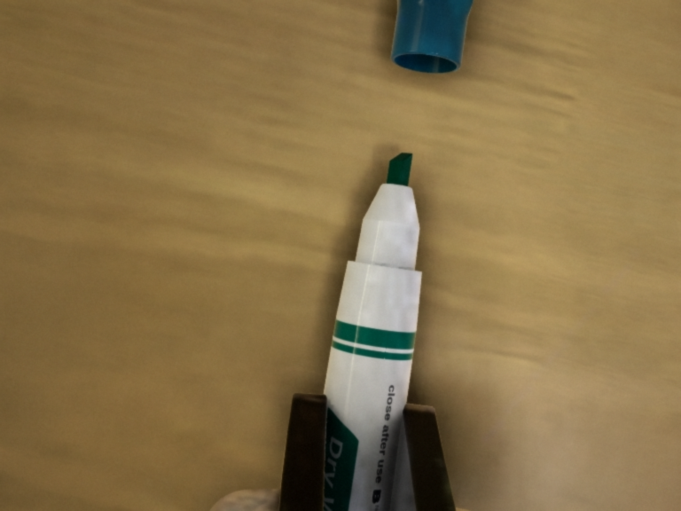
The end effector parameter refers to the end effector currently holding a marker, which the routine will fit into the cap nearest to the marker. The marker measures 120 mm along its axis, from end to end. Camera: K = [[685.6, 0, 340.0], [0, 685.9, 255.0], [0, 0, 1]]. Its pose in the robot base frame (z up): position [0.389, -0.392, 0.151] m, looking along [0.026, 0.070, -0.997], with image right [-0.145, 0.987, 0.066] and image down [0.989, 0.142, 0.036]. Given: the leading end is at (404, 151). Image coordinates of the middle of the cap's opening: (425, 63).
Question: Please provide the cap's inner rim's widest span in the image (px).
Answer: 63
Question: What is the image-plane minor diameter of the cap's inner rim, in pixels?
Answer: 18
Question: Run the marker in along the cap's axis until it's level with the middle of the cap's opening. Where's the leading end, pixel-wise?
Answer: (416, 65)
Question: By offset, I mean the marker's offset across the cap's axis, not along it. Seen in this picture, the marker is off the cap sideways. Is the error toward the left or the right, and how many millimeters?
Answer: Toward the left, 1.7 mm
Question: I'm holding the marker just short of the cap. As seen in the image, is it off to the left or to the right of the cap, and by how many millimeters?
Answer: To the left, 1.7 mm
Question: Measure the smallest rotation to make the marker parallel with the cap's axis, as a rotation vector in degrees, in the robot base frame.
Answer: [0, 1, 0]
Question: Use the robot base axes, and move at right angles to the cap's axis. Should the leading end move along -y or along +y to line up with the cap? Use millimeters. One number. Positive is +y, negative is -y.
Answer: 1.4
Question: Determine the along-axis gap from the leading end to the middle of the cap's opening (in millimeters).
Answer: 18.3
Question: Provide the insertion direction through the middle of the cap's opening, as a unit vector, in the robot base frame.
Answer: [-1.00, 0.00, -0.01]
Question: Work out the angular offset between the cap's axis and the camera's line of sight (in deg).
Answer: 74
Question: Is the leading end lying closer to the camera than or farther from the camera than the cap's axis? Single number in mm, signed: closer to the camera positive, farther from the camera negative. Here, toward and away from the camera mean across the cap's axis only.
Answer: -2.1
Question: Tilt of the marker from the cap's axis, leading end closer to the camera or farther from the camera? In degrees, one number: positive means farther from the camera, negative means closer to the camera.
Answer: 1
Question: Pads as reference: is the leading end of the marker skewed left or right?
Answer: right
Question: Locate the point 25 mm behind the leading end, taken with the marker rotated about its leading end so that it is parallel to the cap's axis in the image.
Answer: (387, 268)
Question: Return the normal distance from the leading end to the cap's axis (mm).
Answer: 2.7
